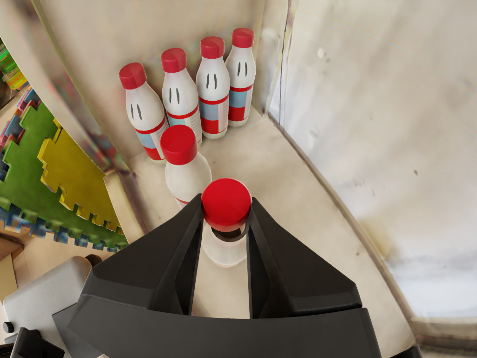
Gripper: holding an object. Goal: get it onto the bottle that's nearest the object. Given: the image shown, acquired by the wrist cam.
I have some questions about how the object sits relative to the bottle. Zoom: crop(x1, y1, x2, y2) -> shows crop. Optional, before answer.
crop(180, 170, 290, 280)
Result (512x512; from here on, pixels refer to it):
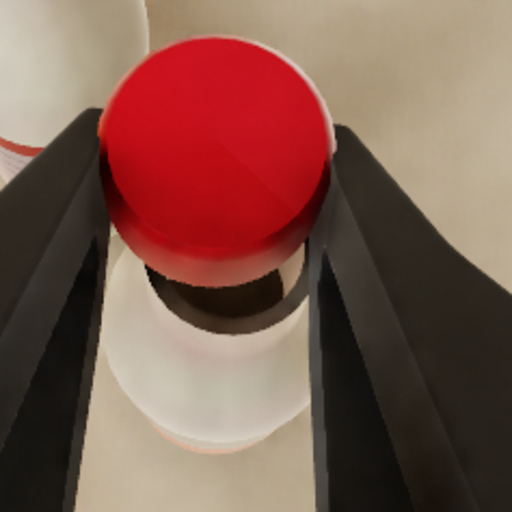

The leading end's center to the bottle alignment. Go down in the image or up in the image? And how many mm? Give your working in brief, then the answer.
Leading end at (213, 178), bottle at (232, 246)
Gap along the axis ≈ 6.4 mm
Pushed straight on, it lands at (212, 194)
Its miss has a component of 51.7 px up in the image
Scale that way ≈ 8.14 px/mm
Offset = 51.7 / 8.14 = 6.4 mm
Answer: 6.4 mm down

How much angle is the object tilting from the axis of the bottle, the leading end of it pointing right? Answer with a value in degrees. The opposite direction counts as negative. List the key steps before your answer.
Leading end at (213, 178)
10 mm back along its center line: (215, 152)
If it were straight, that would be at (215, 150)
The difference has a component of 0.6 px right
At about 9.56 px/mm, that's 0.6 / 9.56 = 0.1 mm
Its upper end leans asin(0.1 / 10) = 1° that way, so its leading end points left
Answer: -1

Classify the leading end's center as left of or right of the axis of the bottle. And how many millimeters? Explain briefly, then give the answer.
Leading end at (213, 178), bottle at (232, 246)
Gap along the axis ≈ 6.4 mm
Pushed straight on, it lands at (212, 194)
Its miss has a component of 20.4 px left
Scale that way ≈ 8.42 px/mm
Offset = 20.4 / 8.42 = 2.4 mm
Answer: 2.4 mm left

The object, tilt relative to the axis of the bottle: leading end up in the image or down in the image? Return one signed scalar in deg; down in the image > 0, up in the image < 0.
-1

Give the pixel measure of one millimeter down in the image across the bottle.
8.2

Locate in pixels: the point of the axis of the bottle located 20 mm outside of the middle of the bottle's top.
(239, 200)

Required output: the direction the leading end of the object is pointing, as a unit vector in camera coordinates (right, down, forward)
[-0.08, 0.40, 0.91]

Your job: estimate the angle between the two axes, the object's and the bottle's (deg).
1
